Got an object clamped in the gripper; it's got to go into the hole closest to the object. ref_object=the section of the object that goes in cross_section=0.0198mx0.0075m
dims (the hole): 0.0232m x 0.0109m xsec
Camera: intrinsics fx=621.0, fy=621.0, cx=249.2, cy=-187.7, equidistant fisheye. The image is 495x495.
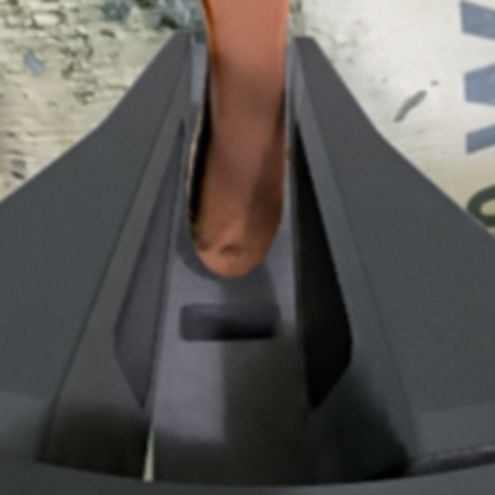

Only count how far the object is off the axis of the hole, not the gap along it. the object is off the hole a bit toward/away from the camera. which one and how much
away, 12.5 mm
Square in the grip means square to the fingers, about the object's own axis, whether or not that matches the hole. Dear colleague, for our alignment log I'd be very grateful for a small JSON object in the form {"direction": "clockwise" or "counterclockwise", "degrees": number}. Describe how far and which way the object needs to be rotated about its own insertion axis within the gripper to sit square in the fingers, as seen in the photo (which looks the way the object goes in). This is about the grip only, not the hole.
{"direction": "clockwise", "degrees": 6.8}
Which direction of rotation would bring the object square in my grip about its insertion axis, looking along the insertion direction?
Clockwise
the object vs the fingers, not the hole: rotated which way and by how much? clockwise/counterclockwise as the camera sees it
counterclockwise, 6.8°
